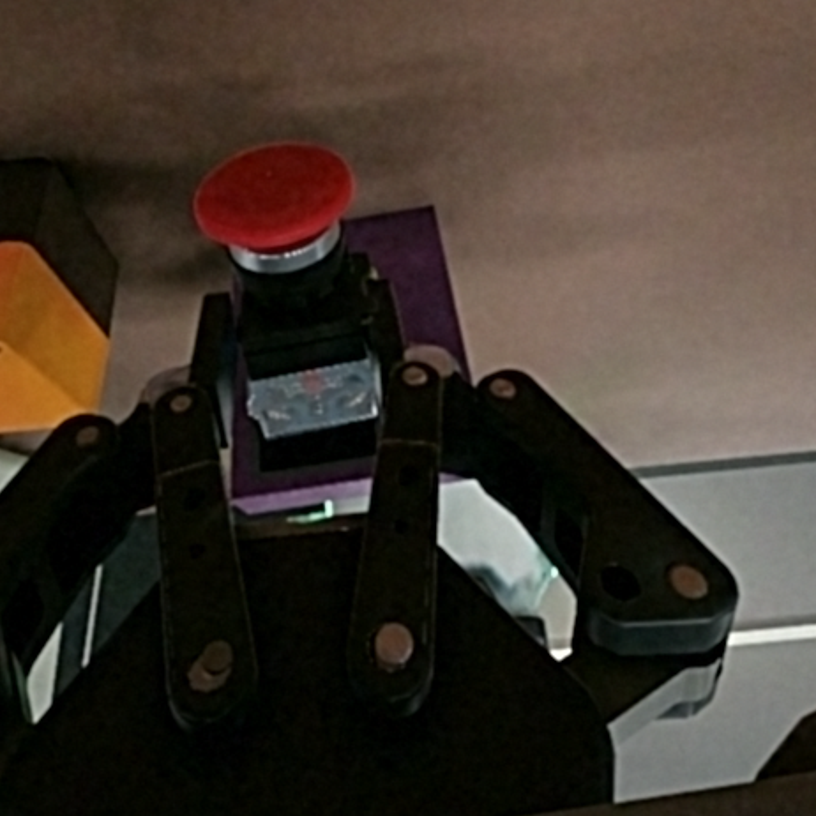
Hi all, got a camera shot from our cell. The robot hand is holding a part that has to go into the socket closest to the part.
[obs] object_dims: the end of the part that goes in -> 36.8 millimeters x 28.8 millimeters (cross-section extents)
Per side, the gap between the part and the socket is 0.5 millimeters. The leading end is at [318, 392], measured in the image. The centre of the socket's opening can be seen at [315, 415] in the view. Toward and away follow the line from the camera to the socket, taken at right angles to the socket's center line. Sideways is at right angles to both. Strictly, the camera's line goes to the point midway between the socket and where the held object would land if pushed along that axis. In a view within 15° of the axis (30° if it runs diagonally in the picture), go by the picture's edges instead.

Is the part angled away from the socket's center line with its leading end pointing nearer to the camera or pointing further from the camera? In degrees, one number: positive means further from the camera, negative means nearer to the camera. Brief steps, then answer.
Leading end at [318, 392]
50 mm back along its center line: [291, 267]
If it were straight, that would be at [279, 325]
The difference has a component of 48.4 px further from the camera
At about 3.44 px/mm, that's 48.4 / 3.44 = 14.1 mm
Its back end leans asin(14.1 / 50) = 16° that way, so its leading end points nearer to the camera
Final answer: -16
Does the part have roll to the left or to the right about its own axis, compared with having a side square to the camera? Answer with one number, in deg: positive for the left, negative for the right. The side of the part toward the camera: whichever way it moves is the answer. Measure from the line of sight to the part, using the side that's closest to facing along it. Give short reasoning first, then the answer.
Across its leading end, its midline runs from [265, 402] to [369, 381]
Square to the camera, that would run from [266, 405] to [368, 378]
So it's rolled about 4° to the left
Final answer: 4
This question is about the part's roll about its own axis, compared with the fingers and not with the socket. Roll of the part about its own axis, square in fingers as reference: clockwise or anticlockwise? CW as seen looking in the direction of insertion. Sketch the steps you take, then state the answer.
Across its leading end, its midline runs from [265, 402] to [369, 381]
Square in the fingers, that would run from [265, 399] to [369, 384]
So it's rolled about 3° anticlockwise
Final answer: Anticlockwise
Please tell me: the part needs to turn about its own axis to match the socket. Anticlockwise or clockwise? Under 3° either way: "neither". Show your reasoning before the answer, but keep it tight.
Across its leading end, its midline runs from [265, 402] to [369, 381]
Matched to the socket, that would run from [265, 398] to [370, 385]
So it's rolled about 5° anticlockwise
Final answer: Clockwise
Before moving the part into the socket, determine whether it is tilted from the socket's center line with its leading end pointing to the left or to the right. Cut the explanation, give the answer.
Left
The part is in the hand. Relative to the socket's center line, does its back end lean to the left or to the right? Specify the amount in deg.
Right, 12°
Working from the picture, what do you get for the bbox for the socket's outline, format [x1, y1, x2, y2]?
[258, 362, 378, 473]
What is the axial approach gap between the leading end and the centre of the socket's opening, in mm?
19.0 mm
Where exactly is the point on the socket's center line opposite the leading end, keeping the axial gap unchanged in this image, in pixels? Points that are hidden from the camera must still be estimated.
[303, 396]
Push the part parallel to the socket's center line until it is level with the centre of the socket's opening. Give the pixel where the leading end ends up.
[328, 411]
